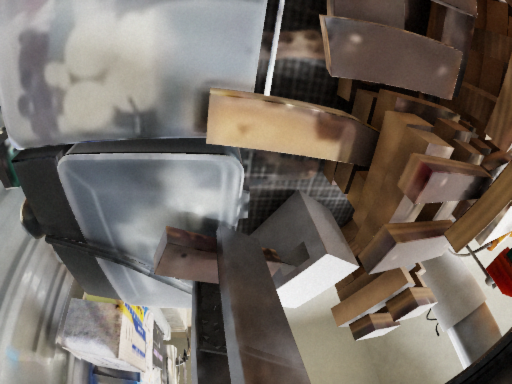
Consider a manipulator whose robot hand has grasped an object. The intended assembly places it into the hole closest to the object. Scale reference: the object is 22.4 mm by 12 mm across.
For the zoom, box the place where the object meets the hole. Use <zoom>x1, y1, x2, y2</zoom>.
<zoom>100, 110, 370, 380</zoom>
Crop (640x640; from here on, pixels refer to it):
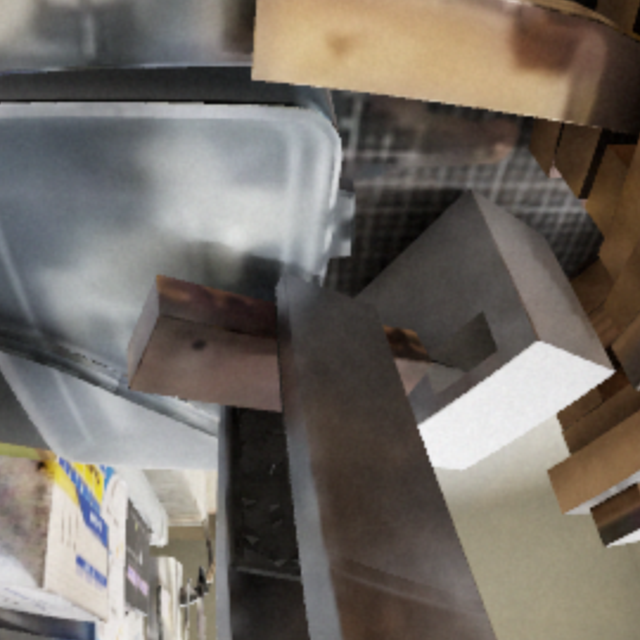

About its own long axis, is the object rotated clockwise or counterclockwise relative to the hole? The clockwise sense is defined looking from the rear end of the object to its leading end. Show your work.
Across its leading end, its midline runs from [378, 403] to [424, 346]
Matched to the hole, that would run from [375, 397] to [427, 353]
So it's rolled about 11° counterclockwise
So: counterclockwise

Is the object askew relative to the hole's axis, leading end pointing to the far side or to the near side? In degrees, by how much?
far side, 1°

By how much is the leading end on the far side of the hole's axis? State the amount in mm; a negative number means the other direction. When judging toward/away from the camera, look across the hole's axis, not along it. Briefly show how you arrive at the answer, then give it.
Leading end at [400, 376], hole at [458, 354]
Gap along the axis ≈ 13.7 mm
Pushed straight in, it lands at [437, 387]
Its miss has a component of 9.5 px to the far side
Scale that way ≈ 2.56 px/mm
Offset = 9.5 / 2.56 = 3.7 mm
So: 3.7

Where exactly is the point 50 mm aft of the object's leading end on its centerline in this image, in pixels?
[218, 348]

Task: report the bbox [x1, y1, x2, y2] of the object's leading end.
[370, 330, 434, 421]

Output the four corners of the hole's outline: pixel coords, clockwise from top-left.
[423, 357], [482, 310], [498, 350], [434, 396]

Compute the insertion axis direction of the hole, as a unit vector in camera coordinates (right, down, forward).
[0.77, 0.42, 0.49]

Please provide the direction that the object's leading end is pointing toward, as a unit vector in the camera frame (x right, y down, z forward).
[0.79, 0.29, 0.54]

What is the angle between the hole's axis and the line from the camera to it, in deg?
45°

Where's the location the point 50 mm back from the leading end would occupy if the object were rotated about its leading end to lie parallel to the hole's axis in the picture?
[225, 317]
